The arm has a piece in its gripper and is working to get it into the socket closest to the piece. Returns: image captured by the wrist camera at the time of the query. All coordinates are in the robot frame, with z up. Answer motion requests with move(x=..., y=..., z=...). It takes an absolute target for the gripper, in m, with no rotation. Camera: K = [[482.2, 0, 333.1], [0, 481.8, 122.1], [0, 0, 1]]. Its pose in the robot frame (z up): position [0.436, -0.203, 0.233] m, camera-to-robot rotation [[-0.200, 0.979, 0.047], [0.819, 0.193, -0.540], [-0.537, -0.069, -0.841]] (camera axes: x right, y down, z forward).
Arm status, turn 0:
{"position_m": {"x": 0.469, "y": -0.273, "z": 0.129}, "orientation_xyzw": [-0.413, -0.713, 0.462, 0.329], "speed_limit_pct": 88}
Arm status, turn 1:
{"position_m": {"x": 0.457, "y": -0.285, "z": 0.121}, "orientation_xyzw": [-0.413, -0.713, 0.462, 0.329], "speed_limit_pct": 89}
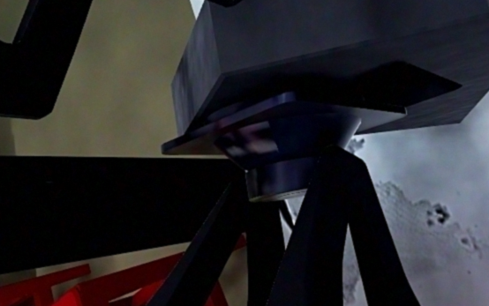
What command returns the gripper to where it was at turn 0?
move(x=0.469, y=-0.273, z=0.129)
